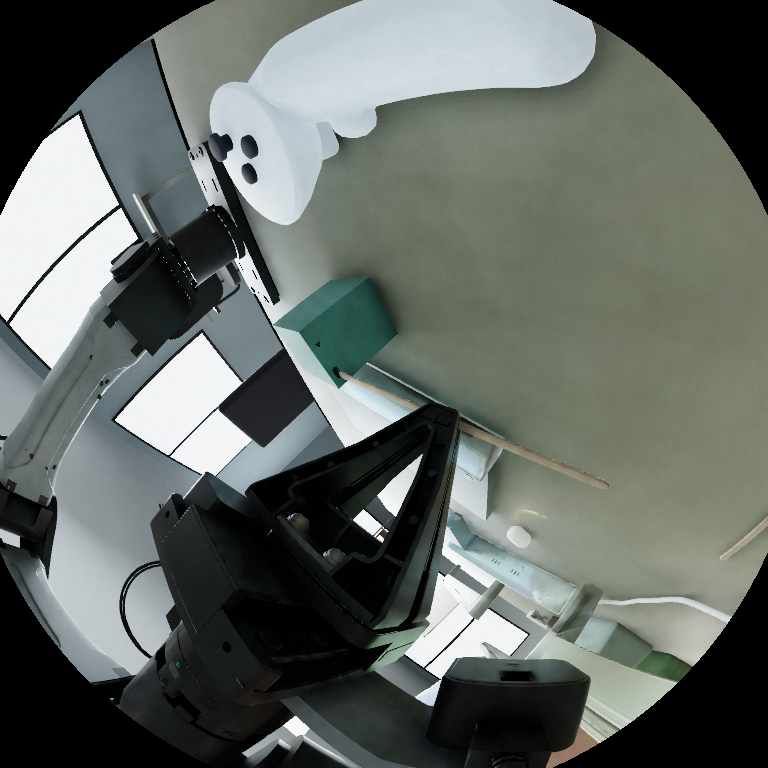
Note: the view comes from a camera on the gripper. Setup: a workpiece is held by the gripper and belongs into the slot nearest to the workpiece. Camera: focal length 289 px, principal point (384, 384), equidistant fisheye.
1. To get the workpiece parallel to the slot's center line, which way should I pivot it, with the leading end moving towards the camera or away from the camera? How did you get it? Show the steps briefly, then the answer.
If it were straight, the workpiece would be seen about 34° from end-on
It's seen about 41° from end-on
Its tail end leans 41 - 34 = 7° away from the camera, so its leading end points towards the camera
=> away
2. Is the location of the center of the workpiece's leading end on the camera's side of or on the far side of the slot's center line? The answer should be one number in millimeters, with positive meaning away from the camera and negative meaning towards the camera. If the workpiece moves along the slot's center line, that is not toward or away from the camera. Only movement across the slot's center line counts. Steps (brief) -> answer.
Leading end at (340, 374), slot at (337, 372)
Gap along the axis ≈ 3.1 mm
Pushed straight in, it lands at (337, 372)
Its miss has a component of 0.2 px away from the camera
Scale that way ≈ 1.46 px/mm
Offset = 0.2 / 1.46 = 0.1 mm
=> 0.1
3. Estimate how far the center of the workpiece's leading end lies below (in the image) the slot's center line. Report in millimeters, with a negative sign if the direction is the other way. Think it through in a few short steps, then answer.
Leading end at (340, 374), slot at (337, 372)
Gap along the axis ≈ 3.1 mm
Pushed straight in, it lands at (337, 372)
Its miss has a component of 0.3 px down in the image
Scale that way ≈ 1.75 px/mm
Offset = 0.3 / 1.75 = 0.2 mm
=> 0.2
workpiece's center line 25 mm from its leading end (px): (369, 386)
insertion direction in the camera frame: [-0.62, -0.25, 0.74]
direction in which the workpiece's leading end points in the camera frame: [-0.71, -0.28, 0.65]
